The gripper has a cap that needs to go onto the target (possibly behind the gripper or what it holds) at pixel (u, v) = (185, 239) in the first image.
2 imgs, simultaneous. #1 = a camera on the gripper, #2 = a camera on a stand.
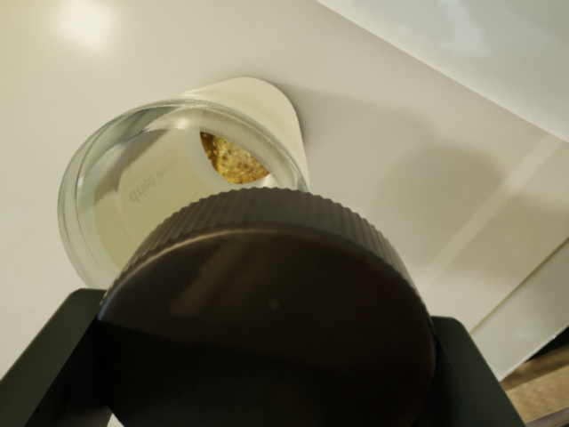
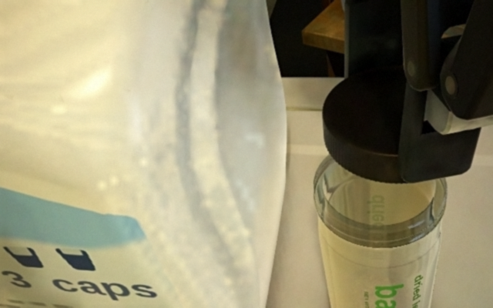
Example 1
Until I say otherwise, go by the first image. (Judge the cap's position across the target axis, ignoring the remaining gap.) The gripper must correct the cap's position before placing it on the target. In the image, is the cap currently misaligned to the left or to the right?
To the right
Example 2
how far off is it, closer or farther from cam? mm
farther, 9.2 mm
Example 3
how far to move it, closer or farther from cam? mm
closer, 9.2 mm
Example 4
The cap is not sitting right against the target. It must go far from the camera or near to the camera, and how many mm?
Near to the camera, by 9.2 mm.
